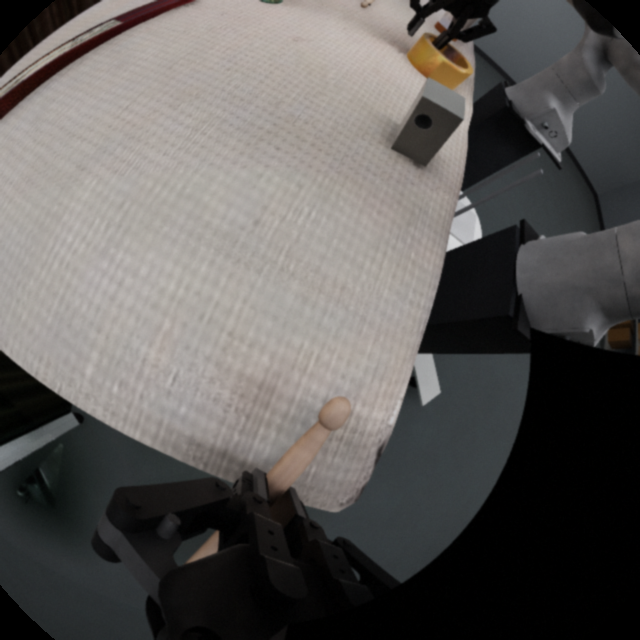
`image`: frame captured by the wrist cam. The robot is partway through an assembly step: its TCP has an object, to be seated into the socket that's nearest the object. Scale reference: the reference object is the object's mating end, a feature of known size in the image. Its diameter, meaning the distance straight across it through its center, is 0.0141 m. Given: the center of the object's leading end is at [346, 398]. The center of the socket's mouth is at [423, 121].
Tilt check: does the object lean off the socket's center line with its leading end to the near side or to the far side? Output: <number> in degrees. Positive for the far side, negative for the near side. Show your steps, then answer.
If it were straight, the object would be seen about 90° from end-on
It's seen about 100° from end-on
Its tail end leans 100 - 90 = 10° to the far side, so its leading end points to the near side
Final answer: -10
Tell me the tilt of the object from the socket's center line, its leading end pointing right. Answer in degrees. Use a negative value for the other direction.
+17
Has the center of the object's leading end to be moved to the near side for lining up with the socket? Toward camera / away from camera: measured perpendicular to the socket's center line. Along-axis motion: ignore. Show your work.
Leading end at [346, 398], socket at [423, 121]
Gap along the axis ≈ 237.0 mm
Pushed straight in, it lands at [432, 118]
Its miss has a component of 5.7 px to the near side
Scale that way ≈ 0.86 px/mm
Offset = 5.7 / 0.86 = 6.6 mm
Final answer: No
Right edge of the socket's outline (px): [432, 124]
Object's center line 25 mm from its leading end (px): [317, 434]
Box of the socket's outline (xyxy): [414, 114, 432, 129]
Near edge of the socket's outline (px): [425, 114]
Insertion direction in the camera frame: [0.36, -0.91, 0.22]
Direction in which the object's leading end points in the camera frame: [0.59, -0.80, -0.01]
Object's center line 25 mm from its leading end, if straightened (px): [329, 443]
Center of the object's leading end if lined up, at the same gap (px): [333, 393]
